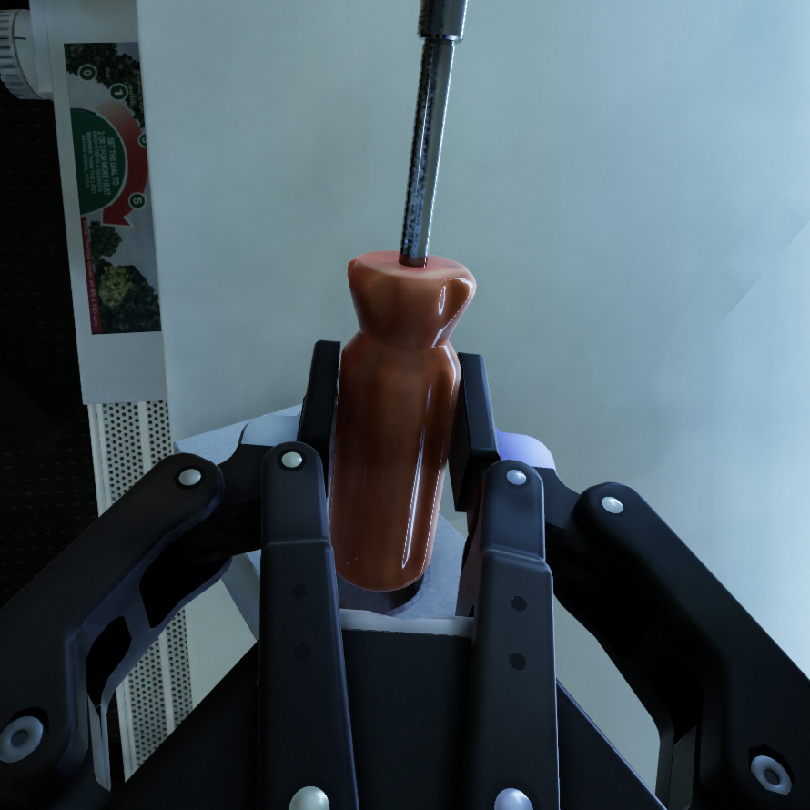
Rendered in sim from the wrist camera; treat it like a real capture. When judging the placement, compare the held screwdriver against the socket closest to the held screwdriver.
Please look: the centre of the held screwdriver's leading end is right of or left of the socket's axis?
Right

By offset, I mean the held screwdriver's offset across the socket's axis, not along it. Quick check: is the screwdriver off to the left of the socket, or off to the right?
It's off to the right.

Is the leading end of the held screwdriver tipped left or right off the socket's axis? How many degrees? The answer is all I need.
Right, 1°

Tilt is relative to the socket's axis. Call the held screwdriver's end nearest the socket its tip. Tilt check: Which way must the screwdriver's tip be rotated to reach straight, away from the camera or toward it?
The tip must be rotated 6° away from the camera.
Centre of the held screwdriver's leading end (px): [376, 558]
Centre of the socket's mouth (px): [369, 563]
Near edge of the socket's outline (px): [362, 611]
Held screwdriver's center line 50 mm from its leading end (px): [395, 405]
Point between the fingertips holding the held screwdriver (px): [394, 374]
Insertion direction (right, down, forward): [-0.11, 0.87, 0.49]
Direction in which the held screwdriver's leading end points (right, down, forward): [-0.10, 0.92, 0.38]
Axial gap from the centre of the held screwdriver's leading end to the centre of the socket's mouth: 2.7 mm
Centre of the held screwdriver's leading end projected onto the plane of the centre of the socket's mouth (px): [375, 565]
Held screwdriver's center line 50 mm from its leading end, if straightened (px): [398, 417]
